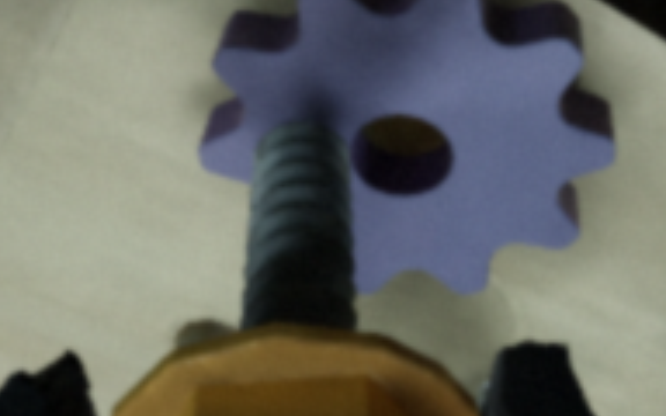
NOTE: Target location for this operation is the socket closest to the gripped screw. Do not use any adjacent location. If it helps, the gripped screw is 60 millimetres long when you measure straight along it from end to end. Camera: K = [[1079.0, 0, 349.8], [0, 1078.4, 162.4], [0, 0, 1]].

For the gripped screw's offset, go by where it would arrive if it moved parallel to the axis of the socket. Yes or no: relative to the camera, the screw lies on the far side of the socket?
No
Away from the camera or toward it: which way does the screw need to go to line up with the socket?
away
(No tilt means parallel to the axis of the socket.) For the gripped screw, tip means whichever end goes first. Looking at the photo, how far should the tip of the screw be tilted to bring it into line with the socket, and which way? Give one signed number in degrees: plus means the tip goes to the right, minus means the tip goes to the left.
7°
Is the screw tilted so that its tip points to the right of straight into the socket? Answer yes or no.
no
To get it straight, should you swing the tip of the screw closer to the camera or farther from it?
closer
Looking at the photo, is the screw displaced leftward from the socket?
Yes
